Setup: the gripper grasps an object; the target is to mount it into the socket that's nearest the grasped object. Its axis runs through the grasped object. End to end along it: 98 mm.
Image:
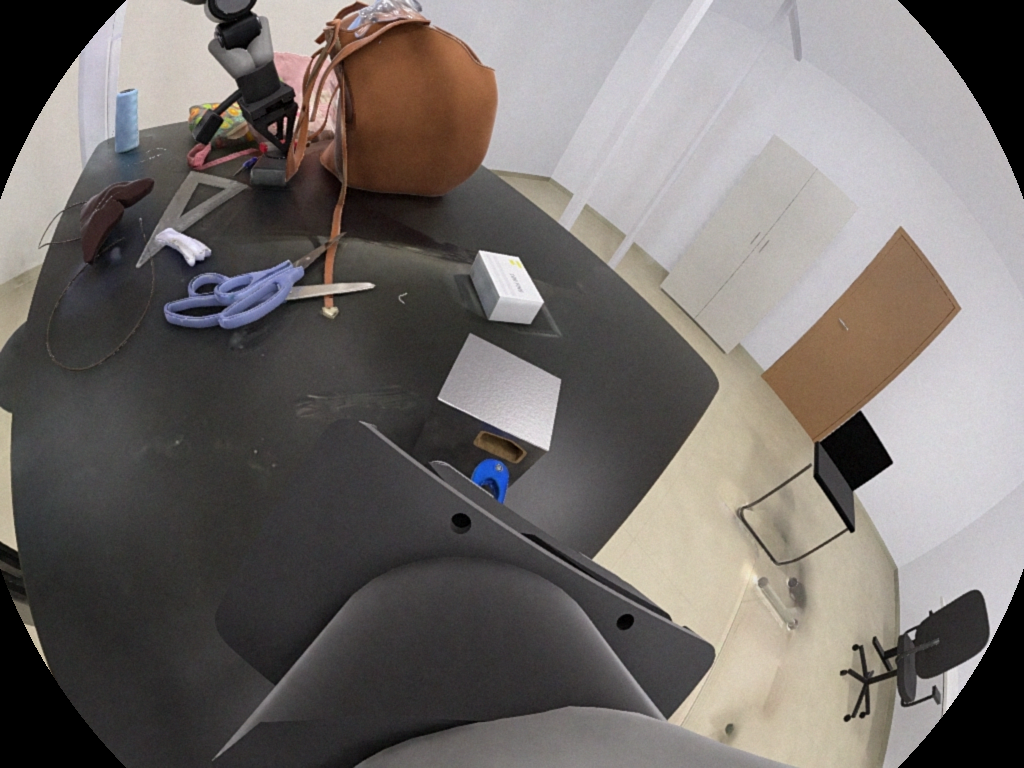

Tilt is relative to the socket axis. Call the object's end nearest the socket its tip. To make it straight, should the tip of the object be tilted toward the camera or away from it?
The tip should be tilted 5° away from the camera.
